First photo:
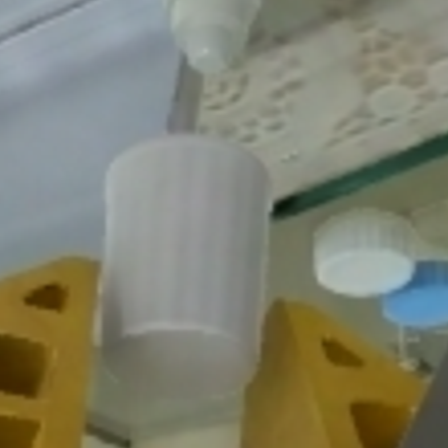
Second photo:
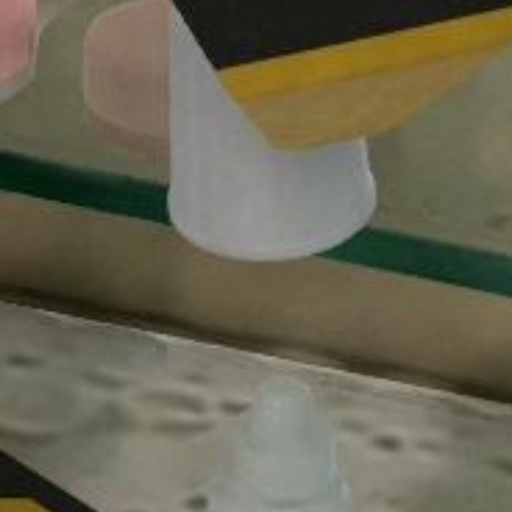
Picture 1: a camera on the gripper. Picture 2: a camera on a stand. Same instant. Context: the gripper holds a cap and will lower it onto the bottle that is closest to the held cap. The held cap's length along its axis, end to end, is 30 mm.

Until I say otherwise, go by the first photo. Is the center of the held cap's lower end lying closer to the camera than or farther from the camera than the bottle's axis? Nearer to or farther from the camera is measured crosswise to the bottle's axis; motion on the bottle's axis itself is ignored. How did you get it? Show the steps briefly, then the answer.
The first photo: leading end at (189, 188), bottle at (209, 64)
The second photo: leading end at (272, 205), bottle at (283, 385)
Let g be the gap along the axis, d the offset away from the first photo's camera, and s the offset to the right in the first photo
s ≈ -2.1 mm
In the first photo it looks 18.3 mm out along the axis: 0.75 g + 0.66 d + 0.01 s = 18.3
In the second photo it looks -2.1 mm across the axis (right is positive): 0.86 d - 0.52 s = -2.1
Solving: g = 27.7 mm, d = -3.7 mm
=> Closer
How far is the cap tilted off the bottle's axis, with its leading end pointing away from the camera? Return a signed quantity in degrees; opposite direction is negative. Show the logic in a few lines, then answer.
Leading end at (189, 188)
30 mm back along its center line: (179, 368)
If it were straight, that would be at (177, 379)
The difference has a component of 9.3 px closer to the camera
At about 2.88 px/mm, that's 9.3 / 2.88 = 3.2 mm
Its rear end leans asin(3.2 / 30) = 6° that way, so its leading end points farther from the camera
=> 6
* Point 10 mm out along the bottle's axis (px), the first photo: (207, 111)
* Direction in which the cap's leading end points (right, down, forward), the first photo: [0.05, -0.68, 0.73]
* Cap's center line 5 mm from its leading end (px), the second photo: (269, 170)
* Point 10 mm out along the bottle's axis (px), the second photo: (286, 315)
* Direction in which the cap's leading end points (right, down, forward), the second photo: [0.02, 0.79, 0.61]
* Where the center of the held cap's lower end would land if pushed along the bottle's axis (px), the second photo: (265, 400)
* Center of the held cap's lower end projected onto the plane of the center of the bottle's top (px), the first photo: (198, 49)
